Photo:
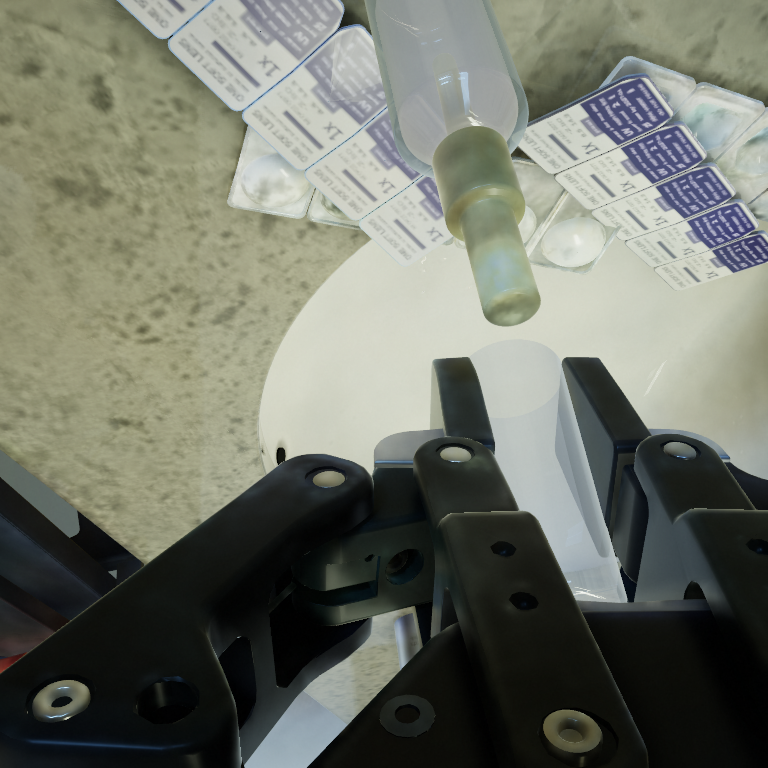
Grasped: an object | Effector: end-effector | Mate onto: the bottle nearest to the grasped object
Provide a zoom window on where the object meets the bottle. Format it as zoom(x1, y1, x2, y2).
zoom(250, 240, 650, 640)
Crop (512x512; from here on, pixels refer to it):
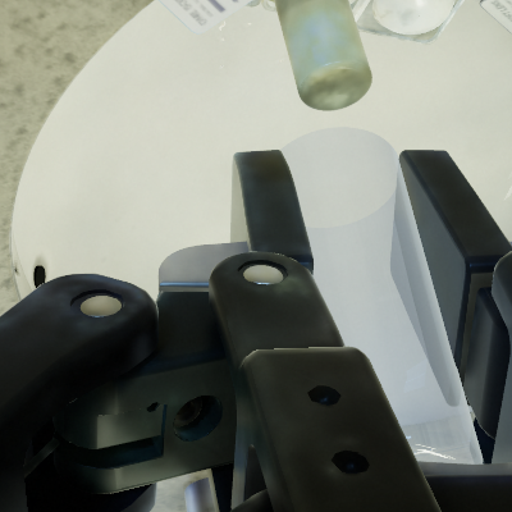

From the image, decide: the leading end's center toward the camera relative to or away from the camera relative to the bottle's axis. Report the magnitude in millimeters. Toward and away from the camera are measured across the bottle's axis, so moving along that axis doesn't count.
1.5 mm away

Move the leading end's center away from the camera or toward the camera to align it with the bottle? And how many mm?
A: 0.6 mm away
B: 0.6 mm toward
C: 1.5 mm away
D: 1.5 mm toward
D

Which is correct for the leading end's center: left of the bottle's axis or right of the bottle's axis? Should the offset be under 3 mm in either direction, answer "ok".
Left

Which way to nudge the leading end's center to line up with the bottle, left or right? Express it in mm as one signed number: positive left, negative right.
-4.4

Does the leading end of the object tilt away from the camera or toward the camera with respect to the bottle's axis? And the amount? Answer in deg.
11° away

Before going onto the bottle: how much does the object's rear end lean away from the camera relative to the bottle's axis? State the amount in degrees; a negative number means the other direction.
-11

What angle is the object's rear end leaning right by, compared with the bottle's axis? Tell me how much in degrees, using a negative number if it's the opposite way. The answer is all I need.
-1

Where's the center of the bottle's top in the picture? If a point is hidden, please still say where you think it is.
x=336, y=90

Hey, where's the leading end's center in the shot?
x=331, y=179

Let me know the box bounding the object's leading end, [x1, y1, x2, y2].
[262, 126, 400, 227]

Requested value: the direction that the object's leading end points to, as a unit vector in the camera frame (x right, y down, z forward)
[-0.05, -0.68, 0.73]

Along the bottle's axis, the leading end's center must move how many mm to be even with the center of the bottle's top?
15.5 mm

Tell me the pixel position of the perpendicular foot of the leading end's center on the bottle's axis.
x=358, y=166
